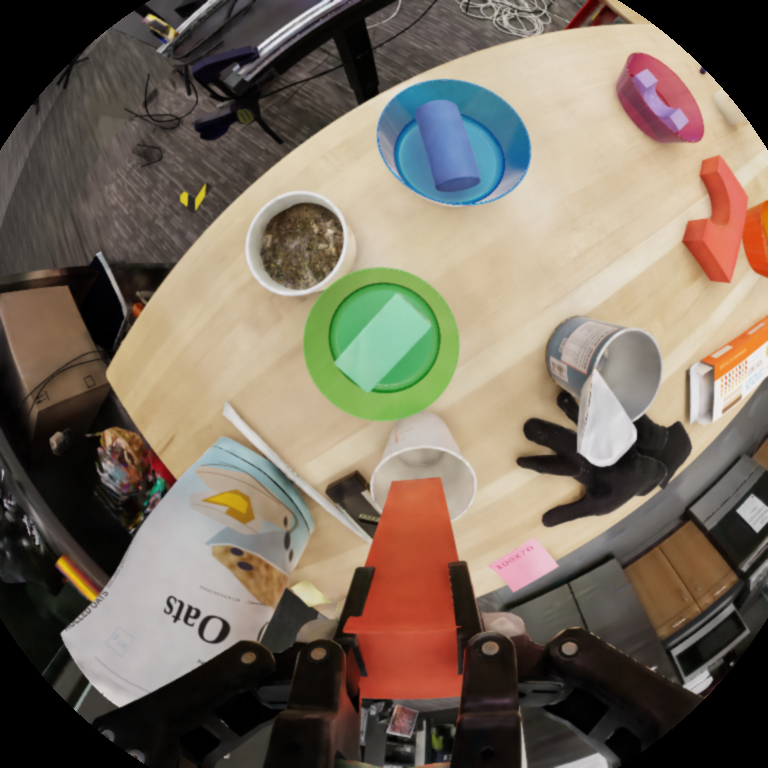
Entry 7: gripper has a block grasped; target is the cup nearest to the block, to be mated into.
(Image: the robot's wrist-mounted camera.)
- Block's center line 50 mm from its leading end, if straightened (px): [418, 553]
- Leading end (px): [418, 502]
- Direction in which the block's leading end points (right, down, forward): [0.11, 0.01, 0.99]
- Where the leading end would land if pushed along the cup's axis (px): [418, 497]

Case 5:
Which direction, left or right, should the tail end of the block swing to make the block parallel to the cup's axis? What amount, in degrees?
Right, 1 degree

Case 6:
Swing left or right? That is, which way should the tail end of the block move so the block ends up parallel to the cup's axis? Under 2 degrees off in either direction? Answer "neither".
neither
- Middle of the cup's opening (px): [423, 492]

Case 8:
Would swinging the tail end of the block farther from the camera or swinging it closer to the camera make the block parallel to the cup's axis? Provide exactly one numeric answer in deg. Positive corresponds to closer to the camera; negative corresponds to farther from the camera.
-18

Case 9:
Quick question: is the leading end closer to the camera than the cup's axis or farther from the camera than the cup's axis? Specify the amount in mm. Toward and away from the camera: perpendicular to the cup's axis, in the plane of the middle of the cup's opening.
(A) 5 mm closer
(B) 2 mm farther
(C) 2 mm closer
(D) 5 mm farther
D

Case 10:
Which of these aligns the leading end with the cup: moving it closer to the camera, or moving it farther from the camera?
Closer
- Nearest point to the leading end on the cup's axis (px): [423, 496]
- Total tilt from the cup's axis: 18 degrees
